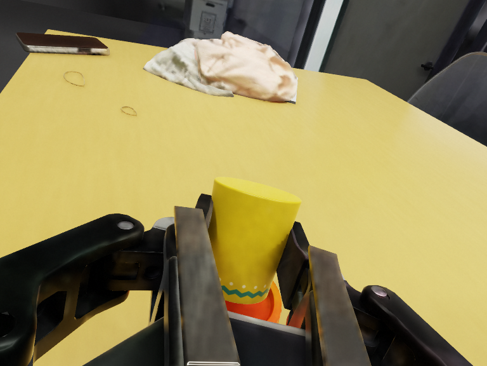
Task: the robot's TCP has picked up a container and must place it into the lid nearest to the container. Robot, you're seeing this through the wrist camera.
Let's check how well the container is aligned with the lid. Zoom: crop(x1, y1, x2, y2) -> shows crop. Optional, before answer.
crop(80, 86, 360, 366)
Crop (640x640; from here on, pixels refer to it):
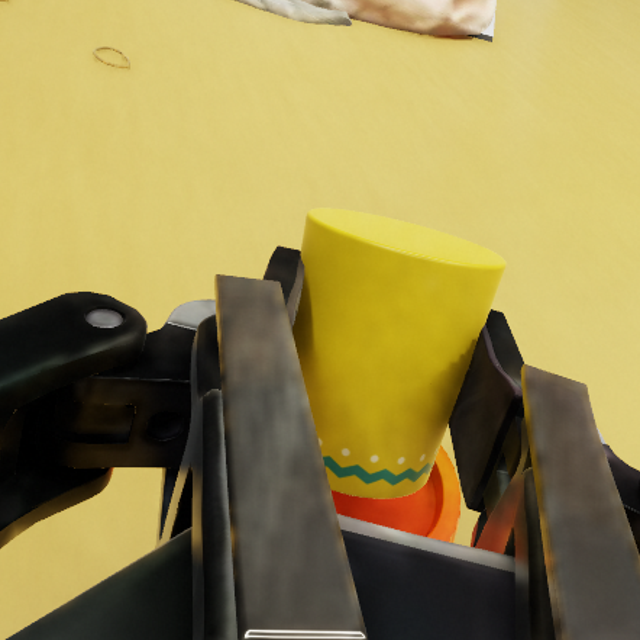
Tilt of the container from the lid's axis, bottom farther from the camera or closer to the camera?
closer
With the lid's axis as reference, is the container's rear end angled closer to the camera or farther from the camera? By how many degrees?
farther, 25°
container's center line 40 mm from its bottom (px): [396, 276]
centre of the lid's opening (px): [361, 476]
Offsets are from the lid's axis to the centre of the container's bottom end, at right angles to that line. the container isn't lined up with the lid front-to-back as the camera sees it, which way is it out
forward, toward the camera
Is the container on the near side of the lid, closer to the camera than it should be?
Yes
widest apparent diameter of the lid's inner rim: 170 px
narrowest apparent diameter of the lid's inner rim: 141 px
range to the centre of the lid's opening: 17.4 cm
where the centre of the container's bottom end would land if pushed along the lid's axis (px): [337, 493]
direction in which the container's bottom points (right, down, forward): [-0.24, 0.96, 0.13]
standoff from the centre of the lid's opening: 13.9 mm
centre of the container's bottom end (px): [350, 454]
